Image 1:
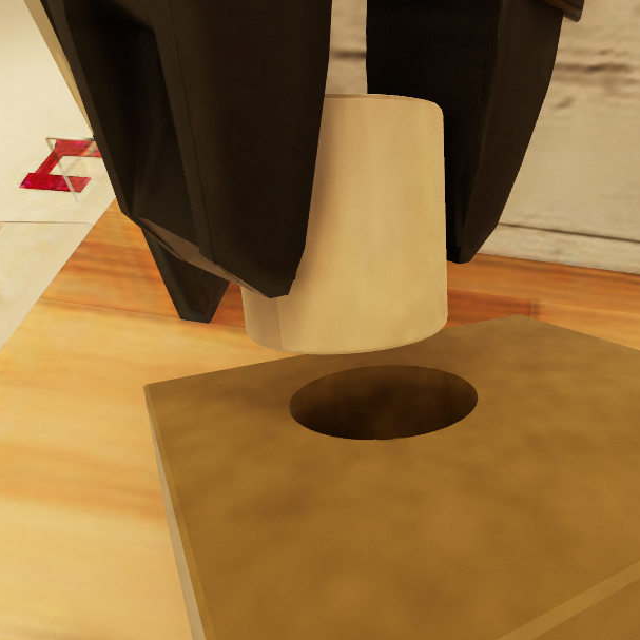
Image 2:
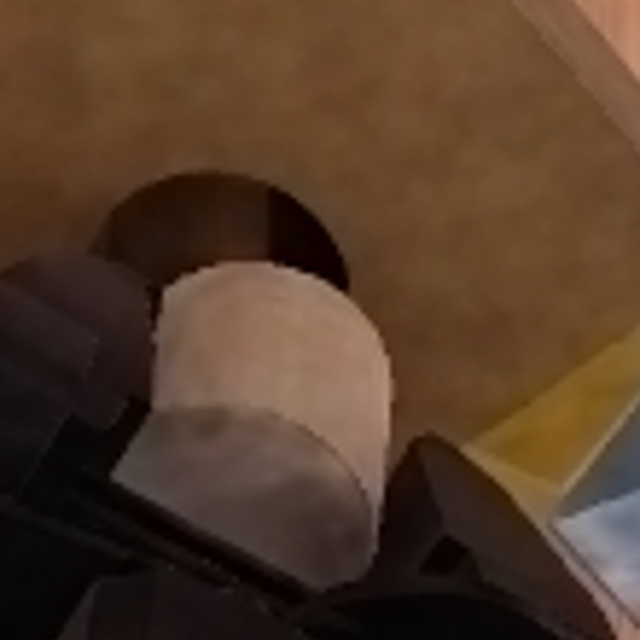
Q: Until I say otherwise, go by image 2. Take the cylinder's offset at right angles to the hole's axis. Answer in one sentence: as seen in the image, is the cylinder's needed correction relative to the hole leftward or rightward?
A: Its needed correction is leftward.

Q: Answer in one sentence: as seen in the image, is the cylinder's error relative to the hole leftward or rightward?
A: Its error is rightward.

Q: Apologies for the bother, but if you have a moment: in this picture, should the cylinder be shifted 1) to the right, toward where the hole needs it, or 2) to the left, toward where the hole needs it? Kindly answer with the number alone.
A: 2

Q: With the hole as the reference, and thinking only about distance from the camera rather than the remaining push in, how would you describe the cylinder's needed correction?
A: Closer to the camera
